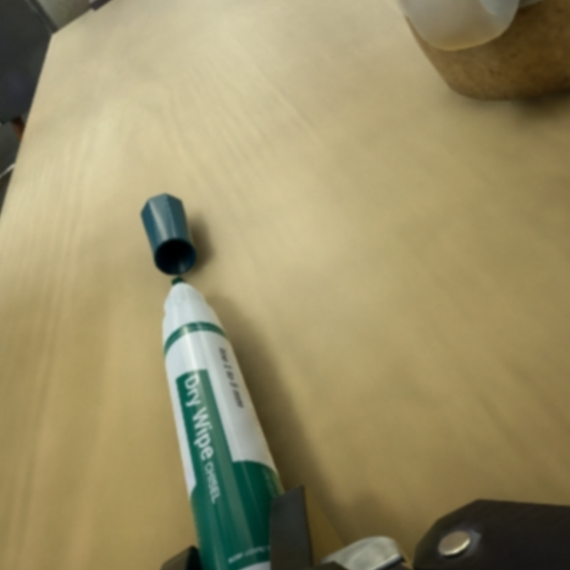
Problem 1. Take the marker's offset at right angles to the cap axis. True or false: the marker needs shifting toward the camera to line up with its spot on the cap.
False

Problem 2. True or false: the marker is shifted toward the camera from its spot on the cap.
True
